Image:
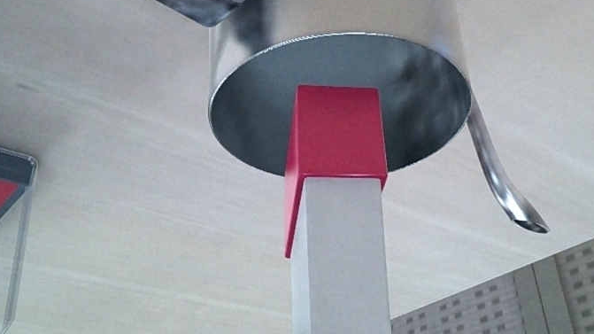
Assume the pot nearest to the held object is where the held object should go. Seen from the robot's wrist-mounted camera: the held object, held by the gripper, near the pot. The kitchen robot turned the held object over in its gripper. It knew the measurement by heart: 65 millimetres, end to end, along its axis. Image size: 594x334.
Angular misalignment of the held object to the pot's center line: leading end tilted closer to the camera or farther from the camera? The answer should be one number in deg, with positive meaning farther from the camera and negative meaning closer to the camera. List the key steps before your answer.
Leading end at [327, 136]
30 mm back along its center line: [333, 255]
If it were straight, that would be at [335, 257]
The difference has a component of 2.2 px closer to the camera
At about 1.85 px/mm, that's 2.2 / 1.85 = 1.2 mm
Its rear end leans asin(1.2 / 30) = 2° that way, so its leading end points farther from the camera
So: 2

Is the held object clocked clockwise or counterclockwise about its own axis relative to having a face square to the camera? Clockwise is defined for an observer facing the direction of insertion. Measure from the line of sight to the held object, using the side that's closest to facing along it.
Clockwise

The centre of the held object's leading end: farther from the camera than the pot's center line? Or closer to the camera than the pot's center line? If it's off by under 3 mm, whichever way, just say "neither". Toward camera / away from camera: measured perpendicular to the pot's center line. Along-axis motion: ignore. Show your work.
Leading end at [327, 136], pot at [342, 117]
Gap along the axis ≈ 5.4 mm
Pushed straight in, it lands at [326, 117]
Its miss has a component of 1.5 px closer to the camera
Scale that way ≈ 2.29 px/mm
Offset = 1.5 / 2.29 = 0.7 mm
So: neither

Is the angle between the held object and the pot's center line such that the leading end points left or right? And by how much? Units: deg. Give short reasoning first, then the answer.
Leading end at [327, 136]
30 mm back along its center line: [333, 255]
If it were straight, that would be at [335, 257]
The difference has a component of 1.3 px left
At about 4.79 px/mm, that's 1.3 / 4.79 = 0.3 mm
Its rear end leans asin(0.3 / 30) = 1° that way, so its leading end points right
So: 1 degree right

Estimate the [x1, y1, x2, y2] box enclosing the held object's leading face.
[284, 83, 379, 178]

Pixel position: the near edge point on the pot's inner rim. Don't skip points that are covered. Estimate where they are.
[337, 34]

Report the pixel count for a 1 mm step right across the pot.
4.1

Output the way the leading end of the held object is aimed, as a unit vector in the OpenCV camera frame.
[-0.07, -0.77, 0.63]
